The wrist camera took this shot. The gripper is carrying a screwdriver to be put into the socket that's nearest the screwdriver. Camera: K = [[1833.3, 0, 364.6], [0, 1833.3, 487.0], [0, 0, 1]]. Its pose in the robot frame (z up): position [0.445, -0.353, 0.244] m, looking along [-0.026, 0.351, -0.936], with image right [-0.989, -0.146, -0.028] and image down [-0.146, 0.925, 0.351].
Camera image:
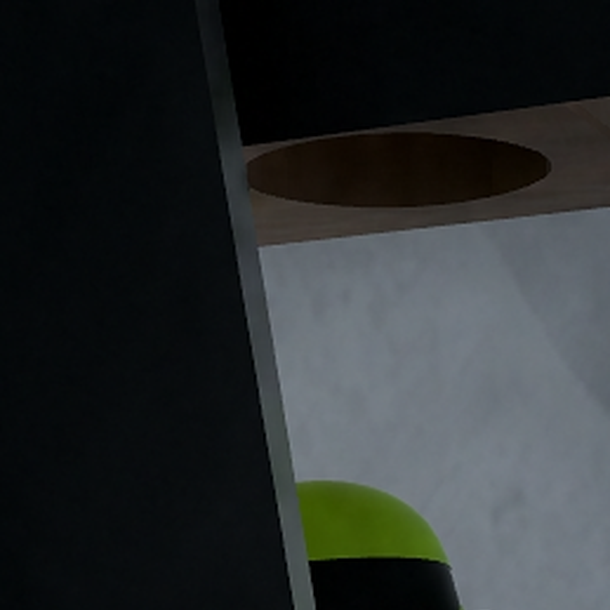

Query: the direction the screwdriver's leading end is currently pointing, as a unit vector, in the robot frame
[0.23, -0.82, -0.53]
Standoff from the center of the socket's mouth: 28.7 mm
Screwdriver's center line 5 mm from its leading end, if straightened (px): (307, 536)
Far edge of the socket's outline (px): (391, 207)

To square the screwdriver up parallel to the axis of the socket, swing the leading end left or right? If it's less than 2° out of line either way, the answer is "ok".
Right

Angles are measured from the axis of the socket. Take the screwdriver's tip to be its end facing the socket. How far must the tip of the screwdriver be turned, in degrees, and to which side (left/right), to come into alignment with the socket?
4.3 degrees, right

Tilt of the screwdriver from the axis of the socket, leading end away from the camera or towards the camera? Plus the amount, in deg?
Away, 7.7°
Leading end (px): (306, 483)
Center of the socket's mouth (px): (394, 173)

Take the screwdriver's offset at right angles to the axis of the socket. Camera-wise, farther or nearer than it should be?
Farther

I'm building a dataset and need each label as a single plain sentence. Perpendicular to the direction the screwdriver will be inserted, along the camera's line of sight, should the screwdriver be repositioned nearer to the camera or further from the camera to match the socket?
It should be repositioned nearer to the camera.
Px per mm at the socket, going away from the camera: 2.6
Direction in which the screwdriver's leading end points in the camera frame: [-0.10, -0.98, 0.20]

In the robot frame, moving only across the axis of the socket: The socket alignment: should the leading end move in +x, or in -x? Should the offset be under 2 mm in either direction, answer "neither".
-x
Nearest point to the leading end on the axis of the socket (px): (401, 479)
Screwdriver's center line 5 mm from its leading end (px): (310, 535)
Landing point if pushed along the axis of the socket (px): (301, 185)
